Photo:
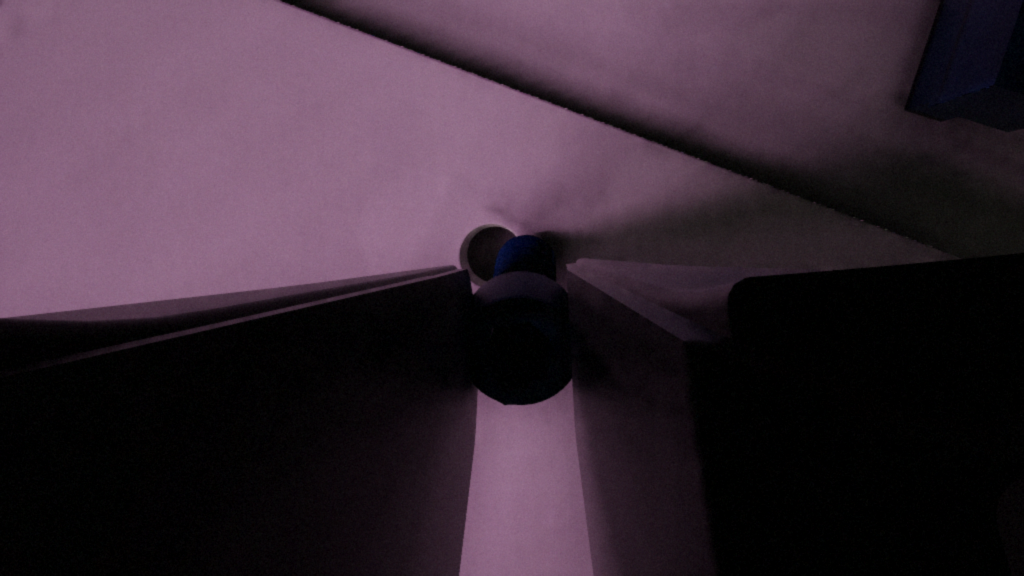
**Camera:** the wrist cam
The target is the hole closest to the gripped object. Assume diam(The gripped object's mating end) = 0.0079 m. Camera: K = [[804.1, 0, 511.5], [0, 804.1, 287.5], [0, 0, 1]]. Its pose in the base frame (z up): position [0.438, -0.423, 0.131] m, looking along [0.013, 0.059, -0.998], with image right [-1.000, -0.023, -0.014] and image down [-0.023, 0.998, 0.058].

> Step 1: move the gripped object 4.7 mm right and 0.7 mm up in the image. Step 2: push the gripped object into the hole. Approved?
Not yet. That move goes the wrong way. Tilt the gripped object's rear end 18° up in the image, pivoting on its leading end. Shift the gripped object 4.7 mm left and 0.7 mm up in the image. Then slide it straight in.

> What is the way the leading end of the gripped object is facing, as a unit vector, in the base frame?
[-0.02, -0.31, -0.95]

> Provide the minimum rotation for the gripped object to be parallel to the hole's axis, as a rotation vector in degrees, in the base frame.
[18, -1, 0]

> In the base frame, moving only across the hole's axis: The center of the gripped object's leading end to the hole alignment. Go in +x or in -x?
+x

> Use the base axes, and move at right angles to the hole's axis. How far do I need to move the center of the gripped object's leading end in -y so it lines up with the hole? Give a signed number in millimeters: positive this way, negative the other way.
0.6

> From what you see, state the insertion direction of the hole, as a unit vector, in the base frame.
[0.00, 0.00, -1.00]

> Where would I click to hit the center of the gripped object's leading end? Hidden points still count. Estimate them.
(526, 261)

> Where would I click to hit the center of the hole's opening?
(491, 256)

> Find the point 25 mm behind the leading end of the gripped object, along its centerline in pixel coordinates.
(520, 341)

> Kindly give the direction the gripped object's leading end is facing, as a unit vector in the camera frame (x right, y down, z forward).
[0.04, -0.36, 0.93]

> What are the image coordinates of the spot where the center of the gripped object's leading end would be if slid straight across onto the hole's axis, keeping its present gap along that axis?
(490, 256)

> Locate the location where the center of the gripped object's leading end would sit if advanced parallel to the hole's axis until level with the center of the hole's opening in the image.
(526, 261)
